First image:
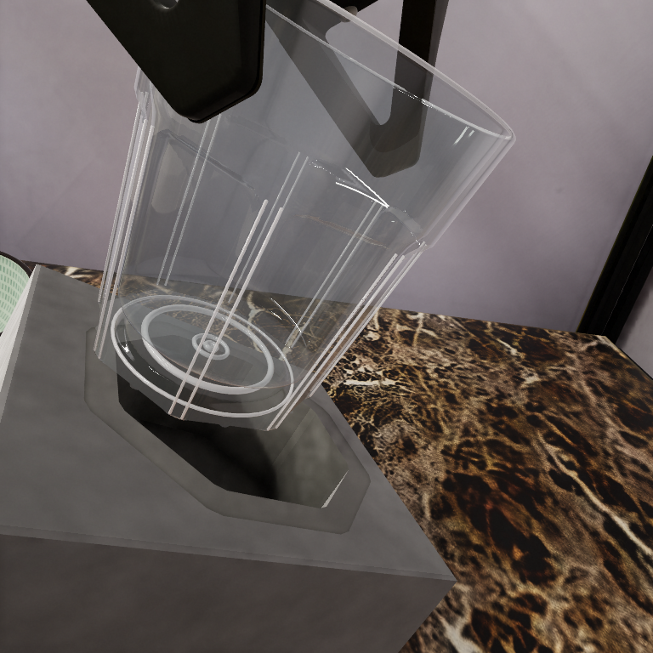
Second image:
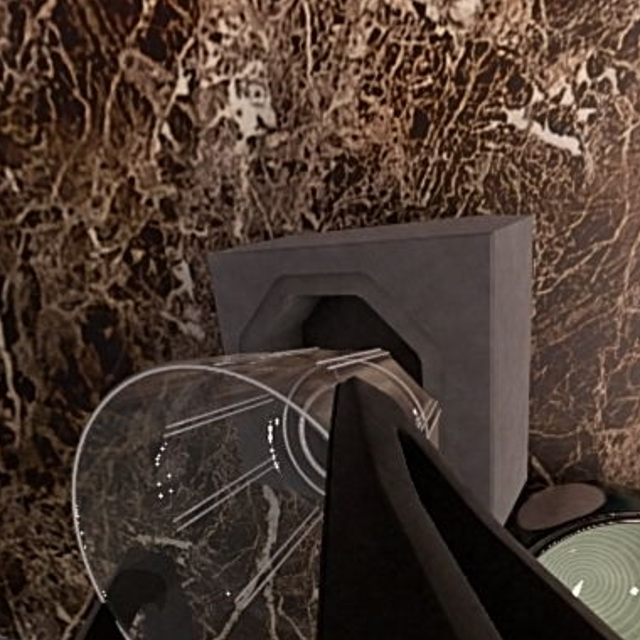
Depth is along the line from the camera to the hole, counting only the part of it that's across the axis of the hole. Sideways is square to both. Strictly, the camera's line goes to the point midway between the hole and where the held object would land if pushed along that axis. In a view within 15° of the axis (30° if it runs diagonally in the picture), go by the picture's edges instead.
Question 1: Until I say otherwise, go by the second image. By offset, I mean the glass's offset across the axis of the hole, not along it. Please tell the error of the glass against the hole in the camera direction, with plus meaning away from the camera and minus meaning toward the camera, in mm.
-1.4 mm
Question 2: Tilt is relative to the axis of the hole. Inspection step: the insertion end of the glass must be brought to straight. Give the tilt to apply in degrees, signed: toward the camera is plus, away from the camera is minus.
12°
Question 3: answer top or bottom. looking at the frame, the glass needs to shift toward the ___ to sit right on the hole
top
